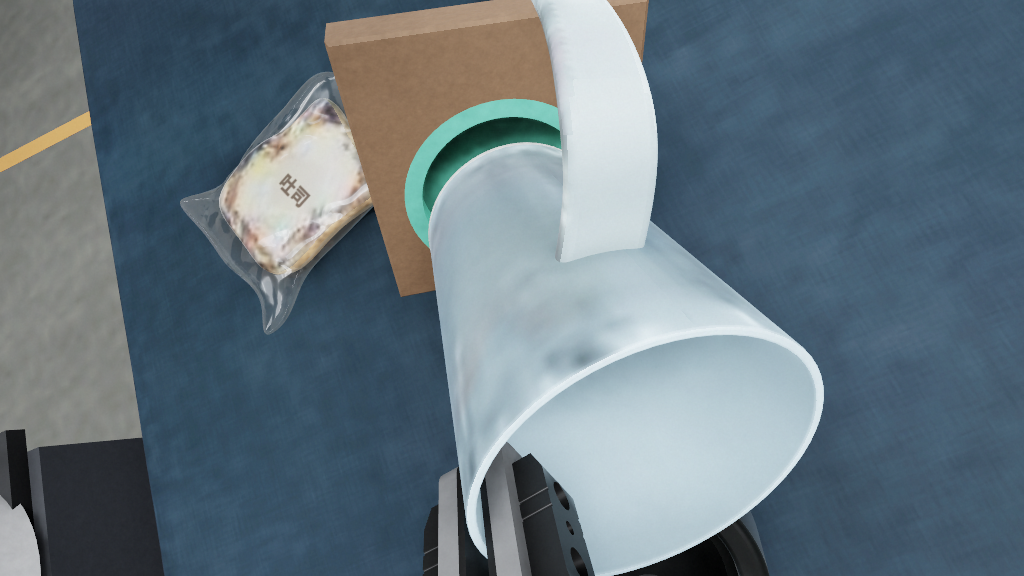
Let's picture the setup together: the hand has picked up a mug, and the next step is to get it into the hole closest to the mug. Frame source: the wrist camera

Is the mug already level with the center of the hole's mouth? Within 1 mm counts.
no
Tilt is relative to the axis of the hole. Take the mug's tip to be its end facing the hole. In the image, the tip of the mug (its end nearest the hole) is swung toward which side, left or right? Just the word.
left
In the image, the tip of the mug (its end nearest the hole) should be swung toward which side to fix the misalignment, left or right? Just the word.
right
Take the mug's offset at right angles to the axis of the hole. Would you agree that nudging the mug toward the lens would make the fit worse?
Yes
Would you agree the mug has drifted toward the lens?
Yes
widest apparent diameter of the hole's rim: 165 px
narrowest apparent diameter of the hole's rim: 136 px
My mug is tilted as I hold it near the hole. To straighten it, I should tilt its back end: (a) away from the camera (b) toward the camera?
a
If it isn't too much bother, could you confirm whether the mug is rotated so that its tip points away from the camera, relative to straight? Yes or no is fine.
Yes
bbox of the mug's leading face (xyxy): [428, 141, 599, 300]
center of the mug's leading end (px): (517, 228)
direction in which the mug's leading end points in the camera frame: [-0.25, -0.56, 0.79]
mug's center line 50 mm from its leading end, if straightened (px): (553, 333)
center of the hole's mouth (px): (505, 194)
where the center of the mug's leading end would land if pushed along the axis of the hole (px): (502, 186)
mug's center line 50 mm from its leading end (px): (563, 312)
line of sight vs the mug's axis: 32.7°
